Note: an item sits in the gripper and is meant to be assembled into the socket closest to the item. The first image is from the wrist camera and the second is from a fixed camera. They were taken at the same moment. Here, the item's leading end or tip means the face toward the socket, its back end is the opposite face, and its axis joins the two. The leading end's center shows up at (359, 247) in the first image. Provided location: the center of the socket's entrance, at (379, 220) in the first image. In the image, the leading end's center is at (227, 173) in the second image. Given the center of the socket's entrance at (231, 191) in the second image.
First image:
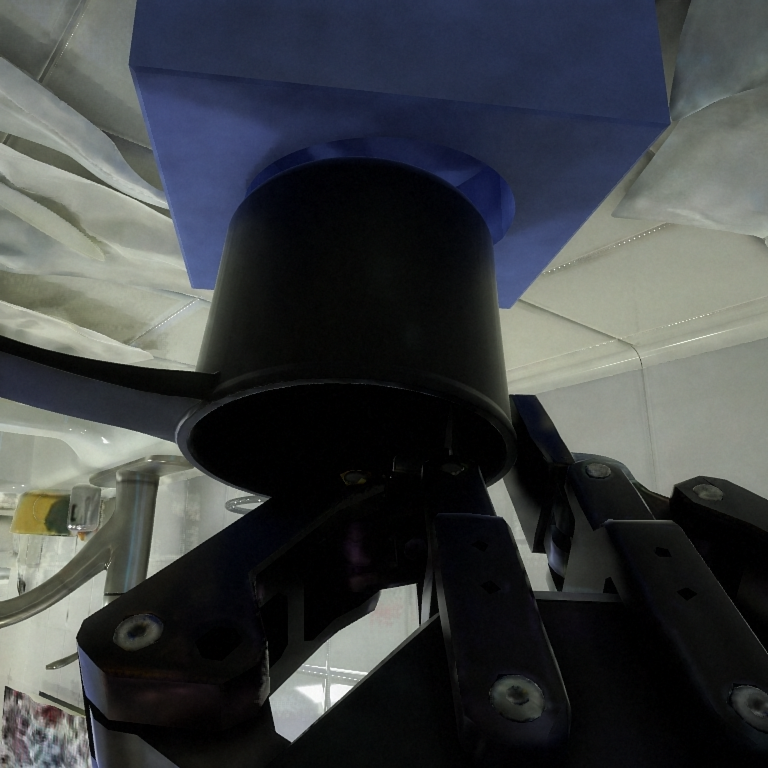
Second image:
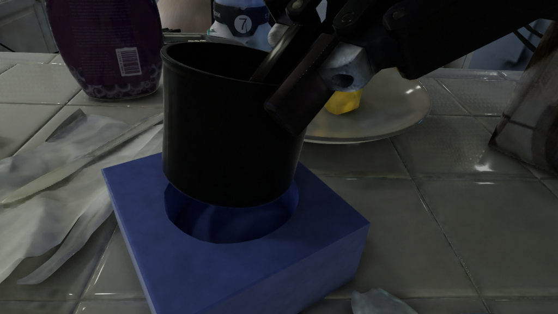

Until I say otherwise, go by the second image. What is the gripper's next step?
Swing the item's back end 10° left and 7° closer to the camera, pivoting on its leading end. Shift the item 2.0 mm right and 5.1 mm closer to the camera. Then slide it straight in.
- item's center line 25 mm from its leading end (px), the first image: (357, 324)
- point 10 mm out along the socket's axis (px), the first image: (379, 253)
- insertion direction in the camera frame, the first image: [0.00, -0.96, 0.28]
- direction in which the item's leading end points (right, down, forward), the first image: [0.01, -0.88, 0.48]
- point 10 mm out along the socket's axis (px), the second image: (231, 177)
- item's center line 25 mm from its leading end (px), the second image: (234, 132)
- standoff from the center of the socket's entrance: 8.9 mm
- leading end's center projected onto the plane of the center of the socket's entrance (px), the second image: (228, 185)
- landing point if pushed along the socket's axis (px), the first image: (360, 218)
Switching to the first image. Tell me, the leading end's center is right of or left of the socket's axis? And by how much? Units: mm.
5.4 mm left
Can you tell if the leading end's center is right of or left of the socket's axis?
left
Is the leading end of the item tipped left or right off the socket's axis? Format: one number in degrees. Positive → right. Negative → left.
1
